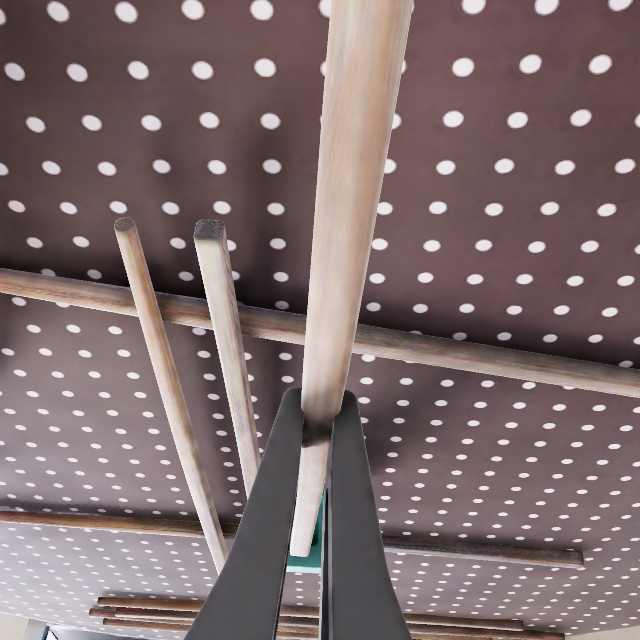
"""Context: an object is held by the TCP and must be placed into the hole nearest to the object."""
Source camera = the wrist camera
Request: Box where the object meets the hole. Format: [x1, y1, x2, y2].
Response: [240, 490, 370, 620]
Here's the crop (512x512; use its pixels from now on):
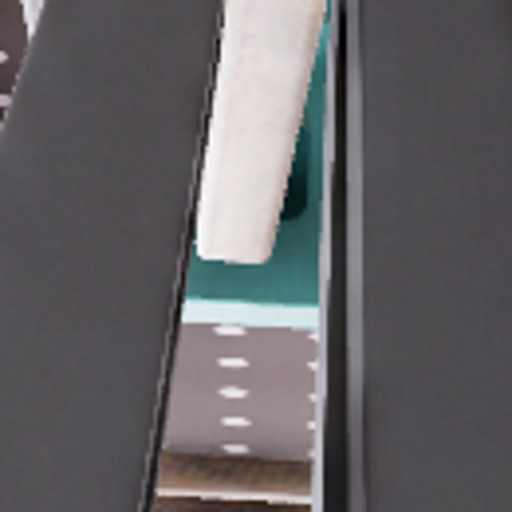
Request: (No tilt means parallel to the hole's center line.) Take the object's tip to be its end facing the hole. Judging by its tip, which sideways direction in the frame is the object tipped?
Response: Left
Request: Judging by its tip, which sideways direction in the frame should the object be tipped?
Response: Right
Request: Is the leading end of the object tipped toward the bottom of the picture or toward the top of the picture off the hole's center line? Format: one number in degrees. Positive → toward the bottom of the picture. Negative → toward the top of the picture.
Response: 5
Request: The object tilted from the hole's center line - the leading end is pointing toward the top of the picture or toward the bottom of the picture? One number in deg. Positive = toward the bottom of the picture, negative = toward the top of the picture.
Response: 5
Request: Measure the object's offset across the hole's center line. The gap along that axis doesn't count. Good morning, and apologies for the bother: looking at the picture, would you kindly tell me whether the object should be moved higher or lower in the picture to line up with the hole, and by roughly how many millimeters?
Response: Higher, by 6 mm
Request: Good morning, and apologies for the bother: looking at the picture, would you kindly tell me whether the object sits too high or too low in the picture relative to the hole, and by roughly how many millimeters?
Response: Too low, by 6 mm
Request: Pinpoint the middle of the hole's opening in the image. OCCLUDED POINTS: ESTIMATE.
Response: (252, 158)
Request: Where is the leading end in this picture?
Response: (236, 223)
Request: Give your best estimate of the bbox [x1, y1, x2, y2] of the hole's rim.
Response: [191, 95, 312, 221]
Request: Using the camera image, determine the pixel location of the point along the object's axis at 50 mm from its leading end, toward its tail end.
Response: (253, 88)
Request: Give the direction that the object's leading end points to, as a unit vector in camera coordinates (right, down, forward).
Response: [-0.05, 0.46, 0.88]
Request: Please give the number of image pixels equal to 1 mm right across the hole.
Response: 11.6
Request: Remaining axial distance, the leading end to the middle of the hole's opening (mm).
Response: Hard to tell from nearly end-on: probably 0 to 18 mm. A side view would help.
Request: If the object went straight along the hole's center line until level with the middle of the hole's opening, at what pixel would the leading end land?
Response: (236, 225)
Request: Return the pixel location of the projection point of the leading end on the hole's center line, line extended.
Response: (251, 156)
